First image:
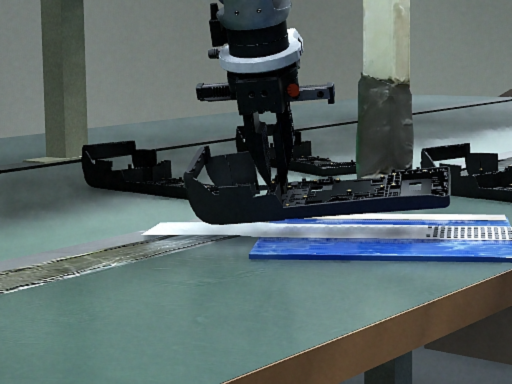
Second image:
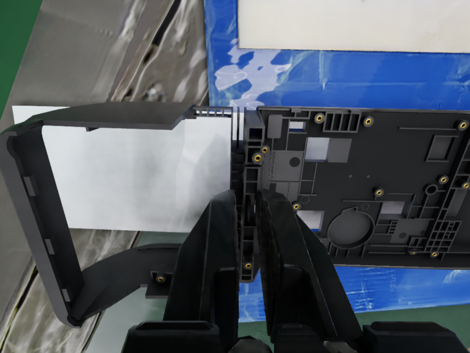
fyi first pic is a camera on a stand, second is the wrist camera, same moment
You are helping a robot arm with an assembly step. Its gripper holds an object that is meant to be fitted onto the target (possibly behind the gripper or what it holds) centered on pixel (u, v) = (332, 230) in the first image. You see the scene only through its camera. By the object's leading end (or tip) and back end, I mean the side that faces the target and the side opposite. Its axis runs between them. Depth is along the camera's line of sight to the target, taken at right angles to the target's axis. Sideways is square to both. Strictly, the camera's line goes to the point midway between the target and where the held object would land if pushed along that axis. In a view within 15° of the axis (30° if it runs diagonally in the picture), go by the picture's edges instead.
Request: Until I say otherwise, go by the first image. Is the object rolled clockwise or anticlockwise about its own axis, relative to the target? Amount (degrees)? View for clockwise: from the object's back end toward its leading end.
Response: 0°

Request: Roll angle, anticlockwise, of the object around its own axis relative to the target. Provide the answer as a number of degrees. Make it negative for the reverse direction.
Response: 0

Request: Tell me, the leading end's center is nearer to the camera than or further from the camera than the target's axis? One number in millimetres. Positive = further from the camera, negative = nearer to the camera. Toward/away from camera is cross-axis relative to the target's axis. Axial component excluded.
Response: -1

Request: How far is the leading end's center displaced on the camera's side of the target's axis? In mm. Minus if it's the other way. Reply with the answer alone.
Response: 1

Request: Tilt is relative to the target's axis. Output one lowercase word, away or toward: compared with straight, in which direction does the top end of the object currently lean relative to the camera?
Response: toward

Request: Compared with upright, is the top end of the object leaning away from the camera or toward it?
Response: toward

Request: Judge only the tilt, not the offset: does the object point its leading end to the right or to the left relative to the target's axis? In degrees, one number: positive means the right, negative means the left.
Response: 6

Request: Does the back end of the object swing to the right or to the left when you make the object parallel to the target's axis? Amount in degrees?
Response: 6° right
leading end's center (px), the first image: (332, 201)
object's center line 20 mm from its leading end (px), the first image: (329, 178)
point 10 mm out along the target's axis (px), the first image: (332, 218)
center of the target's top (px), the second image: (318, 174)
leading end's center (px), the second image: (339, 187)
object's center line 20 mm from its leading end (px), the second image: (356, 209)
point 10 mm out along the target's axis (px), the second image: (325, 178)
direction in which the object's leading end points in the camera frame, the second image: [0.00, -0.42, 0.91]
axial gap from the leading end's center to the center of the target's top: 25 mm
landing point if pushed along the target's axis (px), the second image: (318, 175)
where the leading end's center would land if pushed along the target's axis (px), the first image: (332, 230)
